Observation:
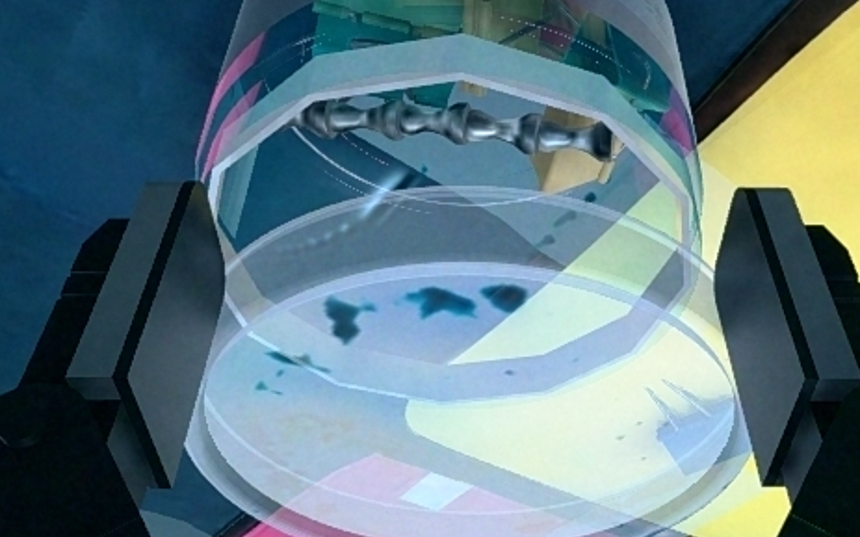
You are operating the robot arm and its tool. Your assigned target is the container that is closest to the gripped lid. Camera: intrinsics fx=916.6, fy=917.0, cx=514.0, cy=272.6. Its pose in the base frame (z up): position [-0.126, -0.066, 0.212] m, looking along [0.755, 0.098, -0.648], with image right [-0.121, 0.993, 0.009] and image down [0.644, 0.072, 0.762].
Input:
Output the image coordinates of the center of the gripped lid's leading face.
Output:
(472, 386)
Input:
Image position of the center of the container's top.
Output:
(451, 272)
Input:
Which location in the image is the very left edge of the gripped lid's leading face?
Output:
(192, 378)
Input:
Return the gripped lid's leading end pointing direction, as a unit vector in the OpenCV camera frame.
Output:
[-0.01, -0.75, 0.66]
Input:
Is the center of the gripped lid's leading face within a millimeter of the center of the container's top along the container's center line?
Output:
no
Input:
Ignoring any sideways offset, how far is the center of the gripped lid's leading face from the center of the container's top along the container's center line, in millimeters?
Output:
20.2 mm
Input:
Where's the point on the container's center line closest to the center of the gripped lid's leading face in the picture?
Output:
(447, 358)
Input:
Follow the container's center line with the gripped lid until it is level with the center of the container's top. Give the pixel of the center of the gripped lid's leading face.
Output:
(475, 302)
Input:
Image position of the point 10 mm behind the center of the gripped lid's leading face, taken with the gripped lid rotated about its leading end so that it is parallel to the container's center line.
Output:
(471, 433)
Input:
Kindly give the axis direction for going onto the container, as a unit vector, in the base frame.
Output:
[0.00, 0.00, -1.00]
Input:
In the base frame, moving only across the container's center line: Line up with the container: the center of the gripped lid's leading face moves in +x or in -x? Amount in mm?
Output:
-x, 8.7 mm
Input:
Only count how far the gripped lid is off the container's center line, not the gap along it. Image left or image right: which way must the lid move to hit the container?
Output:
Image left
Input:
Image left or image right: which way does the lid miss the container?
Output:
Image right
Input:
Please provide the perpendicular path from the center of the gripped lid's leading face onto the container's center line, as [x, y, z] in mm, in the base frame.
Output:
[-8.7, -5.4, 0.0]
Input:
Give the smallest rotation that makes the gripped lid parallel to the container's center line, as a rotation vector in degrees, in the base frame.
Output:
[0, 1, 0]
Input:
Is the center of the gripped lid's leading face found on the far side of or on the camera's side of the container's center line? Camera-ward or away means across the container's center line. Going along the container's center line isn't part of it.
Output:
far side
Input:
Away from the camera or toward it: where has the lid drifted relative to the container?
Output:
Away from it
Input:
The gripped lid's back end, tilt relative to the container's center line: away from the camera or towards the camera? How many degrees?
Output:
towards, 1°
